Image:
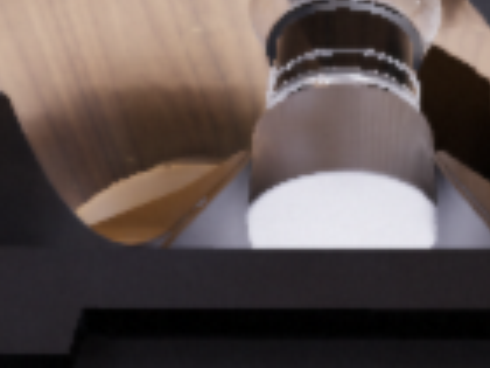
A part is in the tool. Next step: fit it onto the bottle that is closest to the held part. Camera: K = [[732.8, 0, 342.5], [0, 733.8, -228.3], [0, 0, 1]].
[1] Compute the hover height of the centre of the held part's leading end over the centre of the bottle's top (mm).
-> 4
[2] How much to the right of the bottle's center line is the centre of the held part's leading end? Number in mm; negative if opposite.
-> 1
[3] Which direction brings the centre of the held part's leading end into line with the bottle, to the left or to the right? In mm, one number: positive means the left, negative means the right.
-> 1
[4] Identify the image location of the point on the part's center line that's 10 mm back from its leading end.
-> [346, 188]
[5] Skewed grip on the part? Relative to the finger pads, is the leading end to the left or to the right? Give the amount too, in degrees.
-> 0.6° left
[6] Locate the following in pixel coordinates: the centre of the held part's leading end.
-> [346, 140]
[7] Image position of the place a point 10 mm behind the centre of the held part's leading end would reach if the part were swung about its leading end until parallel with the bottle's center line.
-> [345, 189]
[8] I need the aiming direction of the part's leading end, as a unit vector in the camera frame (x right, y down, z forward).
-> [0.00, -0.50, 0.86]
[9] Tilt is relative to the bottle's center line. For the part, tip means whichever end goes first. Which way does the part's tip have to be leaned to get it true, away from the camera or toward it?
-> Toward
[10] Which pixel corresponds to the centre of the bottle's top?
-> [343, 122]
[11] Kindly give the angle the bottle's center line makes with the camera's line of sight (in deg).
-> 58.9
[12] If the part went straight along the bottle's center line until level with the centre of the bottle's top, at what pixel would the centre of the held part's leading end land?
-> [346, 123]
